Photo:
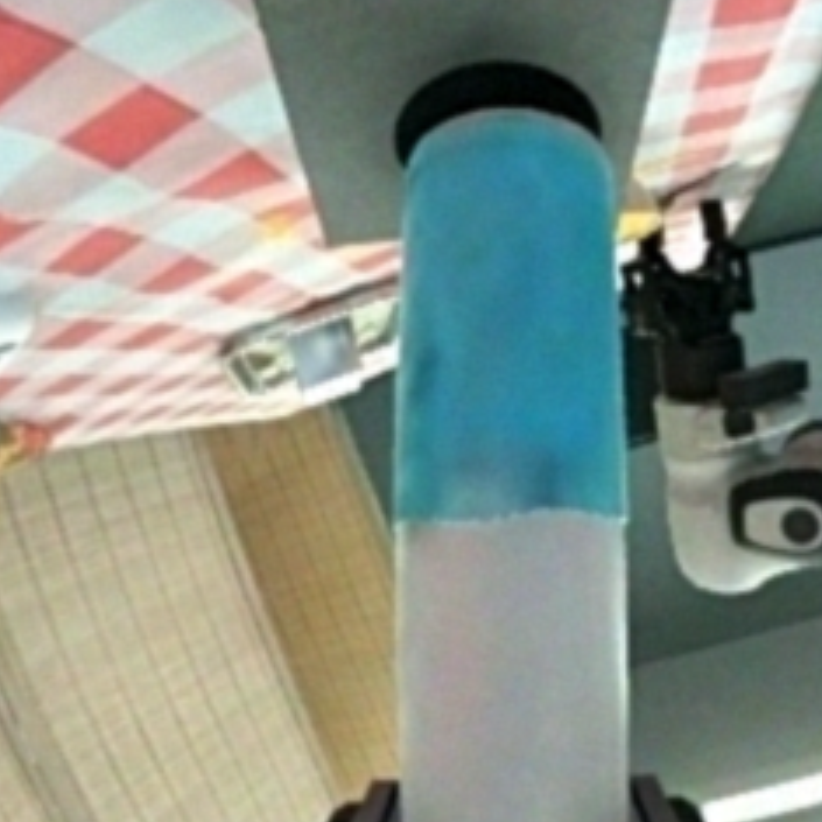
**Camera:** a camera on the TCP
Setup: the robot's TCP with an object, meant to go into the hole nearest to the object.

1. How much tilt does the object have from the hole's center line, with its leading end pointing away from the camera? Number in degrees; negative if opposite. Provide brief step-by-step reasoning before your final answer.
Leading end at (508, 161)
50 mm back along its center line: (508, 358)
If it were straight, that would be at (522, 345)
The difference has a component of 14.7 px away from the camera
At about 2.42 px/mm, that's 14.7 / 2.42 = 6.1 mm
Its back end leans asin(6.1 / 50) = 7° that way, so its leading end points toward the camera
Answer: -7
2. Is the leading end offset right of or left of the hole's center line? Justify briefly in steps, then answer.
Leading end at (508, 161), hole at (497, 137)
Gap along the axis ≈ 3.5 mm
Pushed straight in, it lands at (507, 151)
Its miss has a component of 9.7 px right
Scale that way ≈ 4.51 px/mm
Offset = 9.7 / 4.51 = 2.2 mm
Answer: right
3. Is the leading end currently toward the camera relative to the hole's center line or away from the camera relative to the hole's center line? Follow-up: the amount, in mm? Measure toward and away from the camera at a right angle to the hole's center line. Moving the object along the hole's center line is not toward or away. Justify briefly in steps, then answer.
Leading end at (508, 161), hole at (497, 137)
Gap along the axis ≈ 3.5 mm
Pushed straight in, it lands at (507, 151)
Its miss has a component of 15.2 px away from the camera
Scale that way ≈ 2.95 px/mm
Offset = 15.2 / 2.95 = 5.2 mm
Answer: away, 5.2 mm
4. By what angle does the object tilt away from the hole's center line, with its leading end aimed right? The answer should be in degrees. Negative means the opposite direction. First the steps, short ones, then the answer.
Leading end at (508, 161)
50 mm back along its center line: (508, 358)
If it were straight, that would be at (522, 345)
The difference has a component of 14.7 px left
At about 5.06 px/mm, that's 14.7 / 5.06 = 2.9 mm
Its back end leans asin(2.9 / 50) = 3° that way, so its leading end points right
Answer: 3
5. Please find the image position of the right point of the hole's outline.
(602, 132)
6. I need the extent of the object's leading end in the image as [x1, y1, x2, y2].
[412, 103, 605, 210]
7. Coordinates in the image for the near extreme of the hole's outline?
(491, 60)
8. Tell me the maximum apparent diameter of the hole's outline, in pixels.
208 px
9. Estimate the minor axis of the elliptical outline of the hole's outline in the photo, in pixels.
138 px
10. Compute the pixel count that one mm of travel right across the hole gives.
4.6
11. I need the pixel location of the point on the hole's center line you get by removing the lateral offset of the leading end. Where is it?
(497, 147)
